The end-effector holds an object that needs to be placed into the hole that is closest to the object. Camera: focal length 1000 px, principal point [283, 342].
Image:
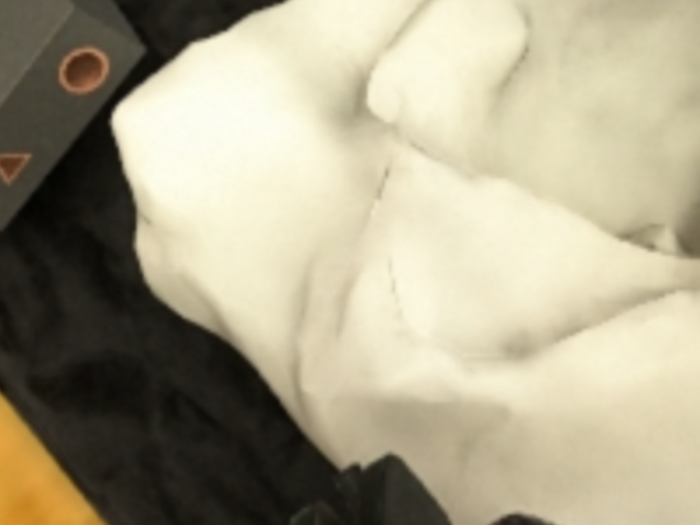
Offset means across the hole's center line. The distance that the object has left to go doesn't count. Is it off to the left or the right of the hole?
right
